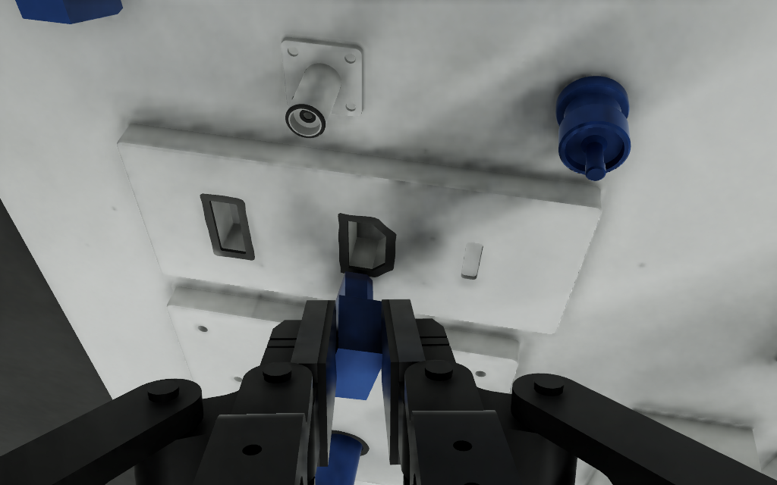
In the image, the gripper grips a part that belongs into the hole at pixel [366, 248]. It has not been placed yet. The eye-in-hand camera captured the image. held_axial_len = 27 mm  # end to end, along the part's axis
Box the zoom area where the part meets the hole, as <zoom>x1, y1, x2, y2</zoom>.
<zoom>230, 180, 500, 450</zoom>
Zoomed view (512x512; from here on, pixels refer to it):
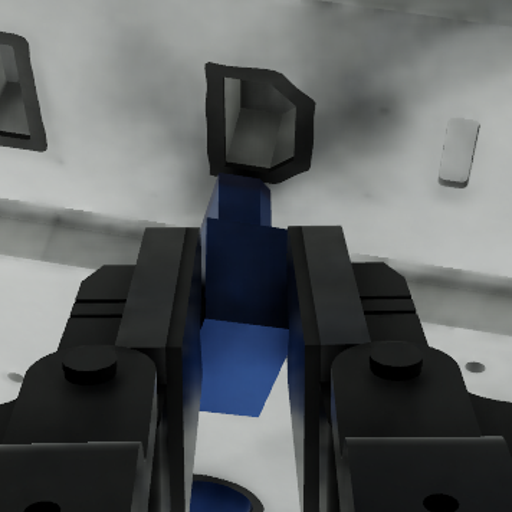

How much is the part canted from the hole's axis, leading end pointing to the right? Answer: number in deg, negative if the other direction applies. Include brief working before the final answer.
Leading end at [233, 214]
20 mm back along its center line: [233, 328]
If it were straight, that would be at [203, 329]
The difference has a component of 28.7 px to the right
At about 7.46 px/mm, that's 28.7 / 7.46 = 3.8 mm
Its back end leans asin(3.8 / 20) = 11° that way, so its leading end points to the left
Final answer: -11

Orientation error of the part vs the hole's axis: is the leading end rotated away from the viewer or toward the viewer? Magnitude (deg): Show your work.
If it were straight, the part would be seen about 53° from end-on
It's seen about 50° from end-on
Its back end leans 53 - 50 = 3° toward the viewer, so its leading end points away from the viewer
Final answer: 3 deg away

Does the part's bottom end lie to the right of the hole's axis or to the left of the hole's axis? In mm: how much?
0.5 mm left

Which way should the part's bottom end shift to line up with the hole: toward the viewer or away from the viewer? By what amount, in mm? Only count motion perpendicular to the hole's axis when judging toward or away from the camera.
15.7 mm toward
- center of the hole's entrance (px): [259, 129]
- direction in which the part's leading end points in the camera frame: [-0.04, -0.71, 0.70]
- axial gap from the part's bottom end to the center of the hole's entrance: 3.4 mm
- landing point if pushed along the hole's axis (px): [237, 196]
